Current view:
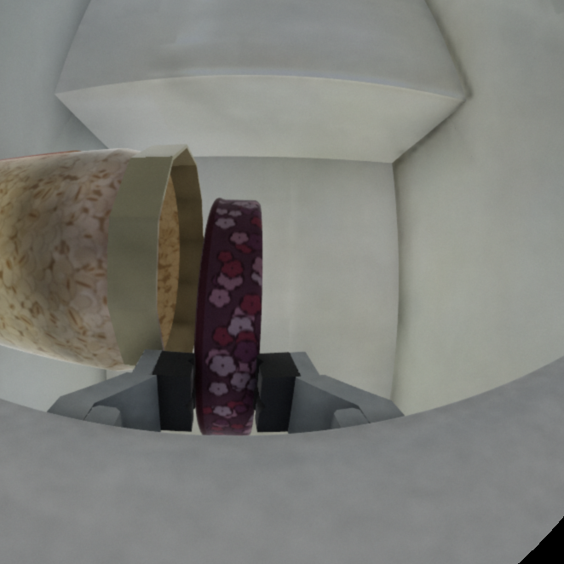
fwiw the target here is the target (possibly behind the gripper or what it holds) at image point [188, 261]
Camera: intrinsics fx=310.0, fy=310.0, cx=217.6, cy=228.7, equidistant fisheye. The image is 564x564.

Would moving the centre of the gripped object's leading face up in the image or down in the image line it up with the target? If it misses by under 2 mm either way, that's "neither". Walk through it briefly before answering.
Leading end at [213, 317], target at [188, 261]
Gap along the axis ≈ 10.0 mm
Pushed straight on, it lands at [190, 316]
Its miss has a component of 53.9 px down in the image
Scale that way ≈ 2.34 px/mm
Offset = 53.9 / 2.34 = 23.0 mm
=> Up
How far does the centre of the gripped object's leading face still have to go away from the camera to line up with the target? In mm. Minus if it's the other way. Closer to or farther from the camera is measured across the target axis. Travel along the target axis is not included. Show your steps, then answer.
Leading end at [213, 317], target at [188, 261]
Gap along the axis ≈ 10.0 mm
Pushed straight on, it lands at [190, 316]
Its miss has a component of 4.7 px away from the camera
Scale that way ≈ 0.42 px/mm
Offset = 4.7 / 0.42 = 11.2 mm
=> -11.2
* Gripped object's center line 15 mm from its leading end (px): [247, 318]
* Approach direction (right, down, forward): [-1.00, -0.02, 0.09]
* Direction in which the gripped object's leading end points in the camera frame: [-0.99, -0.03, 0.10]
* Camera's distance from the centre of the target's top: 12.8 cm
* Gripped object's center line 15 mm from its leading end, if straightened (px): [248, 318]
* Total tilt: 0 deg
